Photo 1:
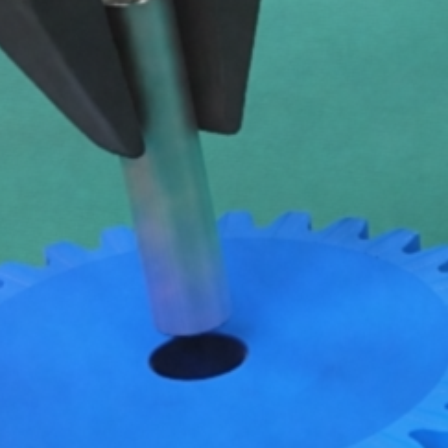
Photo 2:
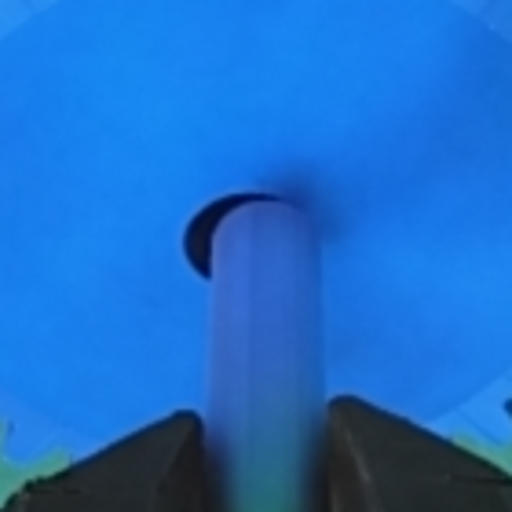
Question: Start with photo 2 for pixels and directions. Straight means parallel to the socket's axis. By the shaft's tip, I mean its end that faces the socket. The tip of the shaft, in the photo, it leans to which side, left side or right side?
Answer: right
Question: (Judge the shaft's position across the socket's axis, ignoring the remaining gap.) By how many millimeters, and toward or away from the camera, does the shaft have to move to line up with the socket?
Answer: 3 mm away from the camera.
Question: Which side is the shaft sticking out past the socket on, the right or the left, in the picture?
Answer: right
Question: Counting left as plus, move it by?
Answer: 2 mm
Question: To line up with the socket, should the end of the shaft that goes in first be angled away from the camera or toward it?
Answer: toward
